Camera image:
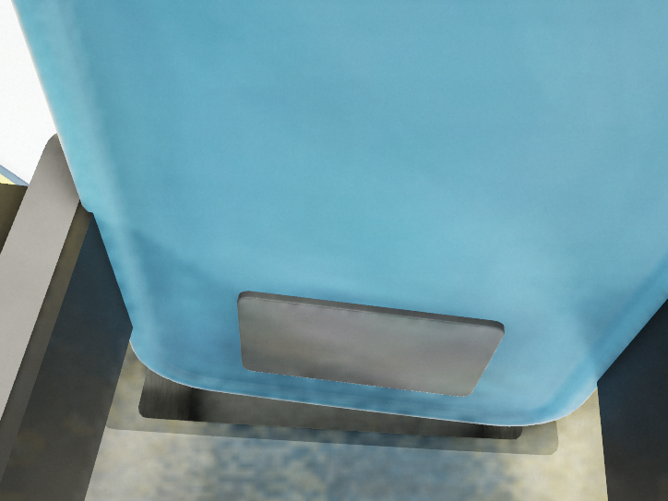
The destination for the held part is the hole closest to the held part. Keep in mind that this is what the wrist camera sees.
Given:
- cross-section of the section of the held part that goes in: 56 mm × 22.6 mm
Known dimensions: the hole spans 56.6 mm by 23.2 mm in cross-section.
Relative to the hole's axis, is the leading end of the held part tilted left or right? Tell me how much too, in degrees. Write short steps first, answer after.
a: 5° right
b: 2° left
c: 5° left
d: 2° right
Leading end at (355, 337)
50 mm back along its center line: (410, 70)
If it were straight, that would be at (362, 58)
The difference has a component of 46.7 px right
At about 11.66 px/mm, that's 46.7 / 11.66 = 4.0 mm
Its rear end leans asin(4.0 / 50) = 5° that way, so its leading end points left
Final answer: c
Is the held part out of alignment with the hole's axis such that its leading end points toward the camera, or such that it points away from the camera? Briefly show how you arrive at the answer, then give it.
If it were straight, the held part would be seen about 29° from end-on
It's seen about 28° from end-on
Its rear end leans 29 - 28 = 1° toward the camera, so its leading end points away from the camera
Final answer: away
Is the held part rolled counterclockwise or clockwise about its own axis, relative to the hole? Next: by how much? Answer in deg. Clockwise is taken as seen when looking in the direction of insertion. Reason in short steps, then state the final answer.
Across its leading end, its midline runs from (196, 317) to (515, 356)
Matched to the hole, that would run from (195, 322) to (515, 351)
So it's rolled about 2° clockwise
Final answer: 2° clockwise
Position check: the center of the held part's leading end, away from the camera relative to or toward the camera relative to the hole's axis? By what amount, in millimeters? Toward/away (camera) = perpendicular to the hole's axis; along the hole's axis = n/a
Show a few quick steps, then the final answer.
Leading end at (355, 337), hole at (331, 358)
Gap along the axis ≈ 11.0 mm
Pushed straight in, it lands at (354, 372)
Its miss has a component of 13.9 px toward the camera
Scale that way ≈ 5.89 px/mm
Offset = 13.9 / 5.89 = 2.4 mm
Final answer: 2.4 mm toward
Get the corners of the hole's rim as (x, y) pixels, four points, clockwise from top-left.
(165, 285), (512, 302), (523, 441), (136, 418)
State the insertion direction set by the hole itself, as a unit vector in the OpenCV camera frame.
[0.02, 0.56, 0.83]
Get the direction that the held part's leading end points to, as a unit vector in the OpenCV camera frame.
[-0.06, 0.53, 0.84]
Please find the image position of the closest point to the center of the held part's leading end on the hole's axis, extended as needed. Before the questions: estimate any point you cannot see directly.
(330, 322)
